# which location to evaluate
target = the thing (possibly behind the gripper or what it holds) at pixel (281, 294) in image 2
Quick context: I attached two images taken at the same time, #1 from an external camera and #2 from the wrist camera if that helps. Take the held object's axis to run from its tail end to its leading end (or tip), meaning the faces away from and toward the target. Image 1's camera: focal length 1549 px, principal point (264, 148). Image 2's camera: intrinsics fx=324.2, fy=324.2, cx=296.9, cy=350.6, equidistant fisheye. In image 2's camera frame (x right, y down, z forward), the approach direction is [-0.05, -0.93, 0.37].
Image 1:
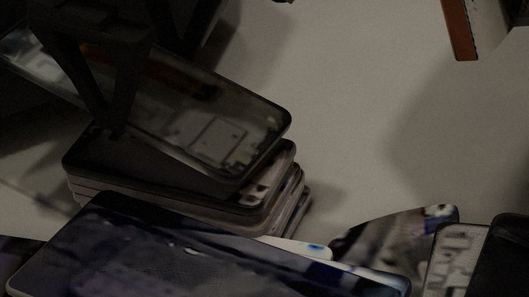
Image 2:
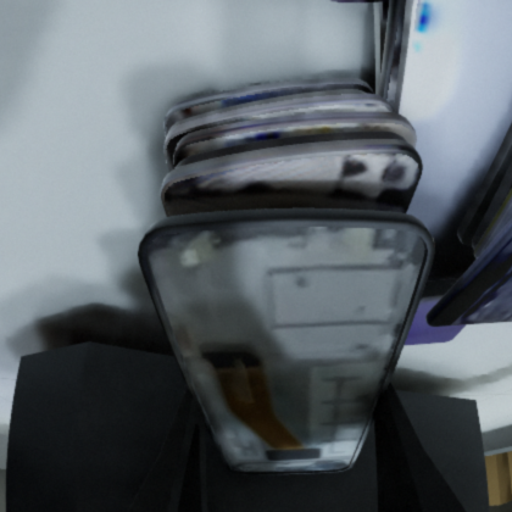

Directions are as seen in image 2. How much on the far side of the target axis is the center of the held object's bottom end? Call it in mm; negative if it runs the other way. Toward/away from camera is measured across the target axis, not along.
21
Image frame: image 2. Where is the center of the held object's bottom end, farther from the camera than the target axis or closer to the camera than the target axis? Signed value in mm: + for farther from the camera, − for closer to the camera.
21
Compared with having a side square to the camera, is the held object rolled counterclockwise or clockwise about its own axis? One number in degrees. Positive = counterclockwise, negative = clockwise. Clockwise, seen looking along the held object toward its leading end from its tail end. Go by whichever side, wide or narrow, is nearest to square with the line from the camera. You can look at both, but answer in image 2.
0
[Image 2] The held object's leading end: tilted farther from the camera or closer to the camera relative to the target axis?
Farther
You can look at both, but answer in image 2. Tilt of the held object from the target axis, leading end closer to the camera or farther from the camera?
Farther
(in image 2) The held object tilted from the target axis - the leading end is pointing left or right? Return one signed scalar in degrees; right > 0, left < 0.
1
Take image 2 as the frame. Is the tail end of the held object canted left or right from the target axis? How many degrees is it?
Left, 1°
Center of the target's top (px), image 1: (180, 149)
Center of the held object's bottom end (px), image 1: (140, 89)
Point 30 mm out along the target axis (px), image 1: (175, 104)
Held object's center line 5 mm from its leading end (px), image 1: (142, 82)
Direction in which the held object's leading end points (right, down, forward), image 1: [-0.24, 0.74, 0.63]
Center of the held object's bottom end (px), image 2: (288, 397)
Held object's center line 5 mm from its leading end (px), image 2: (289, 407)
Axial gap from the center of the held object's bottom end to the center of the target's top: 36 mm
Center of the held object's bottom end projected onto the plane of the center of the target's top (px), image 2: (285, 318)
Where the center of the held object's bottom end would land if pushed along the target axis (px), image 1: (147, 143)
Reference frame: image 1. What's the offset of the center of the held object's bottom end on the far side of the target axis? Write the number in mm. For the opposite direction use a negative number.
10
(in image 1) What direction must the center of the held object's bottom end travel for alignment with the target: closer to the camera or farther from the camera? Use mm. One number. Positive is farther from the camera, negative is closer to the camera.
-10
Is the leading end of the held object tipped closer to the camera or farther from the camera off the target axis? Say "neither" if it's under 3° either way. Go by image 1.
Farther
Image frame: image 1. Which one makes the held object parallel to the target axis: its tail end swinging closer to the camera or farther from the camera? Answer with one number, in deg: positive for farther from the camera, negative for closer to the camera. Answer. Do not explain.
10
